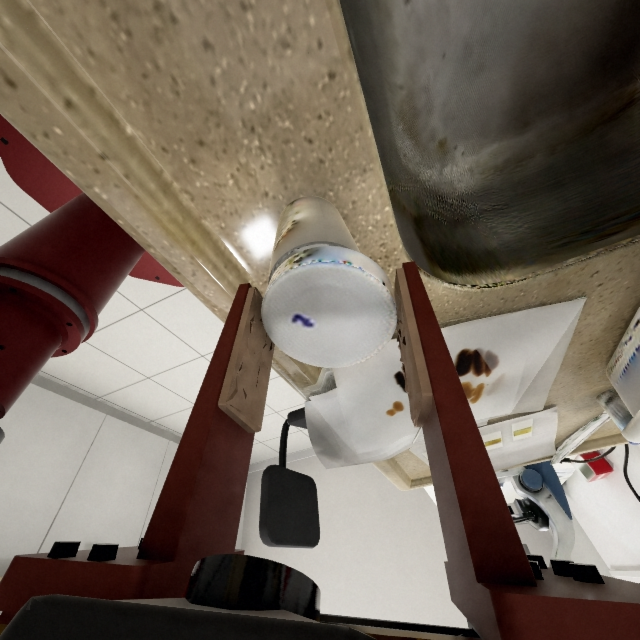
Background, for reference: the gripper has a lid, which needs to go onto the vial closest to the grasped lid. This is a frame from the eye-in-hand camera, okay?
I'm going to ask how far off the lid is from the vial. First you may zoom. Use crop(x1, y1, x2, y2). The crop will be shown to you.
crop(200, 160, 430, 390)
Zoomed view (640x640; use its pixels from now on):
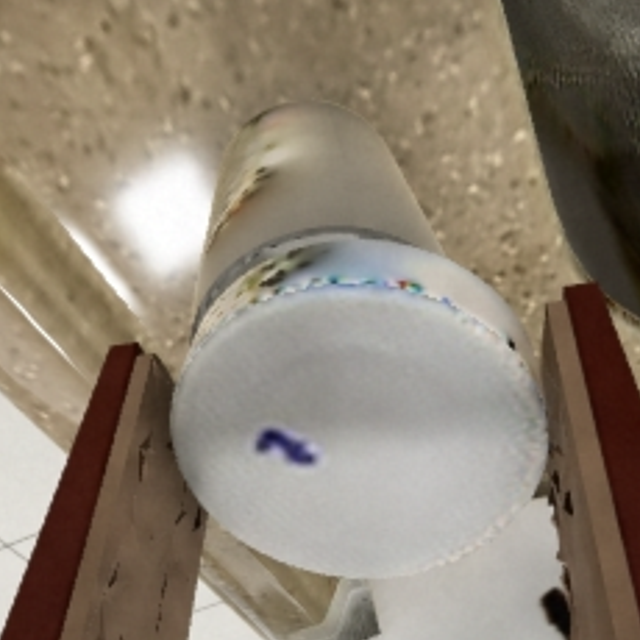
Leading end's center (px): [360, 404]
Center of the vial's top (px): [331, 355]
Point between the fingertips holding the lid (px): [357, 391]
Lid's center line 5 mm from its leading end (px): [358, 428]
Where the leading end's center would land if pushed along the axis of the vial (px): [347, 333]
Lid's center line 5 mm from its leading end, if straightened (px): [365, 432]

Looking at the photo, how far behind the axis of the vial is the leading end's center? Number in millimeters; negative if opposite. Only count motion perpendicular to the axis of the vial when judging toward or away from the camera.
-3

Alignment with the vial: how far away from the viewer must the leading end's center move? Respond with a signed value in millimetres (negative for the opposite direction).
3

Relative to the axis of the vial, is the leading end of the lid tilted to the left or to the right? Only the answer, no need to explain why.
Right

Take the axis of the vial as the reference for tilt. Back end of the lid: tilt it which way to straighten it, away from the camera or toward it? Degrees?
Away from the camera, 6.9°
